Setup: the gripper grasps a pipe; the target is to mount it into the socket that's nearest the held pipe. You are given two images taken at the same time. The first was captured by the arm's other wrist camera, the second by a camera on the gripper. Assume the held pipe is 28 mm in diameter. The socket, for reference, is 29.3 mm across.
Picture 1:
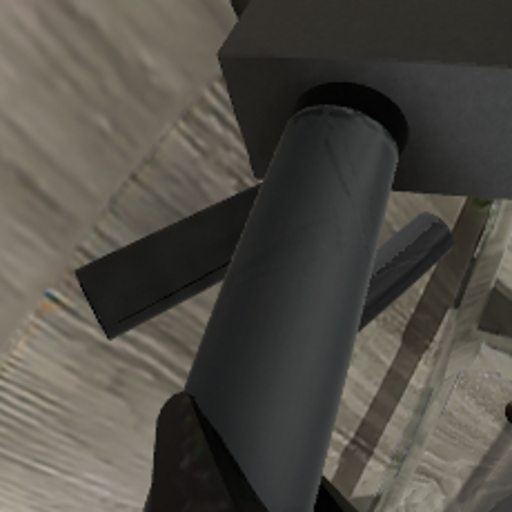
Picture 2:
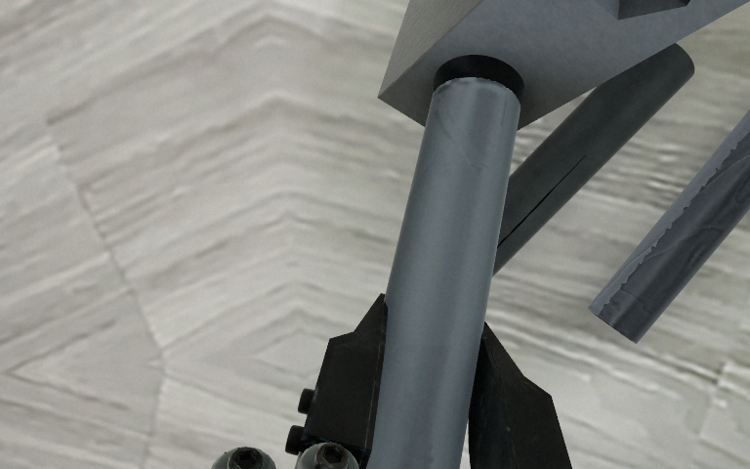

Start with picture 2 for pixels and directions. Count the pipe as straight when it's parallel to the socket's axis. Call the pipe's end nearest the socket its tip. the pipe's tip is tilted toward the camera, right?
yes
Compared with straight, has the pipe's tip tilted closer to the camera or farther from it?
Closer to the camera.
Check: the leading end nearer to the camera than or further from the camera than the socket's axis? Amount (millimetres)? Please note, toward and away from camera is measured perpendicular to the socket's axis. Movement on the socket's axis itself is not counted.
2 mm further
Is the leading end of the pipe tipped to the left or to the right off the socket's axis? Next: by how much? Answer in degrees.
1° left
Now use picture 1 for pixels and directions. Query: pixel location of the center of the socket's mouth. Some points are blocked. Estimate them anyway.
(349, 128)
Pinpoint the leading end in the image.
(341, 145)
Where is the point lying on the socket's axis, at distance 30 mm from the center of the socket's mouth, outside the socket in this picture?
(323, 228)
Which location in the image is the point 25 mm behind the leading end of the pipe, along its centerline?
(312, 234)
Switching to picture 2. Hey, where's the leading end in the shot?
(475, 104)
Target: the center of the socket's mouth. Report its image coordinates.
(477, 89)
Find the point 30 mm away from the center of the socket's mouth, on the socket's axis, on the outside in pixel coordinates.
(459, 167)
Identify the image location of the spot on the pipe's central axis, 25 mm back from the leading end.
(461, 173)
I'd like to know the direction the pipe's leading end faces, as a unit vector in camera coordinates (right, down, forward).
[0.23, -0.92, 0.32]
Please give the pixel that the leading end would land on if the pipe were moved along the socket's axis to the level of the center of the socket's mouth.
(478, 93)
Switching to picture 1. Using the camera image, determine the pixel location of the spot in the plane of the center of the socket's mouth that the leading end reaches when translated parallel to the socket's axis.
(344, 131)
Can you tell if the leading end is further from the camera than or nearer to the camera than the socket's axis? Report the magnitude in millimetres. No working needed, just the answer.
1 mm further
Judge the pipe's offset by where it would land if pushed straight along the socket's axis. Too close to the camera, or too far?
Too far.
